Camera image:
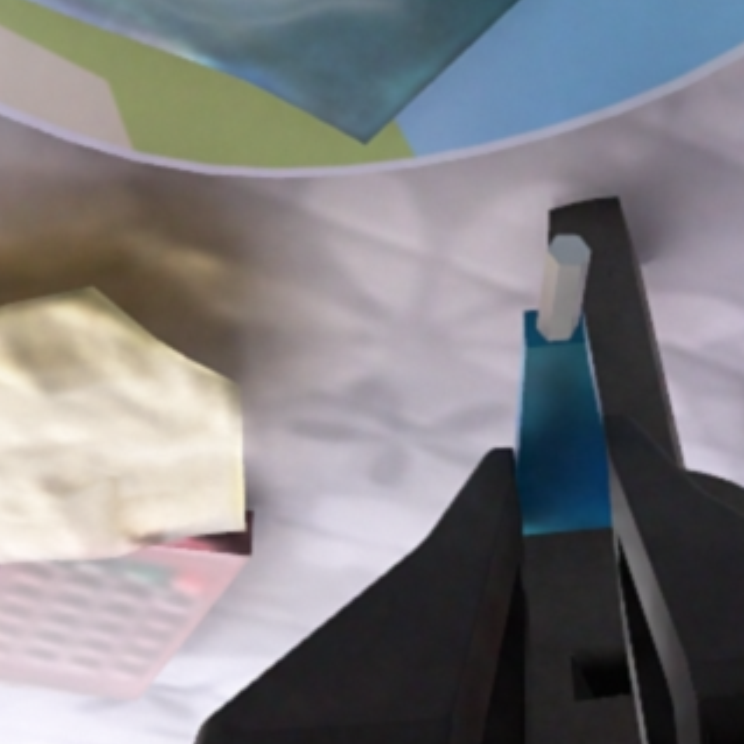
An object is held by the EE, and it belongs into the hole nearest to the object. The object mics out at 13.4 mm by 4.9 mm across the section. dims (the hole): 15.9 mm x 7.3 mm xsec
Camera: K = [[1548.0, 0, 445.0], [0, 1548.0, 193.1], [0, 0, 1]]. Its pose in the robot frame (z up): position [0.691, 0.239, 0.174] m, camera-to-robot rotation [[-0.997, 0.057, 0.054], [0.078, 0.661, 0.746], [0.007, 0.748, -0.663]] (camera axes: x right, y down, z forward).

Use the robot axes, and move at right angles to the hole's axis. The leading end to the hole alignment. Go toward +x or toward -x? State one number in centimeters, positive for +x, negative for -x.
-0.2
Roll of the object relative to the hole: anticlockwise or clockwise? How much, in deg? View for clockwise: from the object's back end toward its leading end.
Clockwise, 1°
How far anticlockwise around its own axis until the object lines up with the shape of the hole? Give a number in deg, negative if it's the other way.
1
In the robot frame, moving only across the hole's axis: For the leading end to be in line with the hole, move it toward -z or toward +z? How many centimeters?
+z, 0.8 cm
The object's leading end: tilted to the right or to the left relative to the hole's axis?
Left
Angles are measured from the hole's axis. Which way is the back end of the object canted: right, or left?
It's canted right.
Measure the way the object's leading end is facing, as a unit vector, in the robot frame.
[0.00, 1.00, 0.00]
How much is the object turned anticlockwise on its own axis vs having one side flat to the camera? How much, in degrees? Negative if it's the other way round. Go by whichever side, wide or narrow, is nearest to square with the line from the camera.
1
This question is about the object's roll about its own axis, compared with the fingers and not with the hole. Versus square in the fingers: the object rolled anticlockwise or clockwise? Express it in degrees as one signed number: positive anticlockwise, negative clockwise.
-1
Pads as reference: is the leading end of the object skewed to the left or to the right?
Left
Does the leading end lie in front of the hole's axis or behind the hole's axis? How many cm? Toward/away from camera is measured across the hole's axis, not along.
Behind, 0.9 cm
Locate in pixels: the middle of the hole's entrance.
[629, 667]
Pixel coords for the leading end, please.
[565, 516]
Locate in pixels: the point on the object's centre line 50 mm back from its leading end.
[556, 265]
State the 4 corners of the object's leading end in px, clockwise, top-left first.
[511, 501], [617, 497], [620, 531], [512, 535]
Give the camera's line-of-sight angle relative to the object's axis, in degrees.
30°
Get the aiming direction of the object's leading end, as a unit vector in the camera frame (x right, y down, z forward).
[0.08, 0.66, 0.74]
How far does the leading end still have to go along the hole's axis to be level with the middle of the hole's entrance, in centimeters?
2.7 cm
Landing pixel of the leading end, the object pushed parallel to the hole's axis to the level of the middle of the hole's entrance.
[608, 611]
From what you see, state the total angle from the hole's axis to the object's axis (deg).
12°
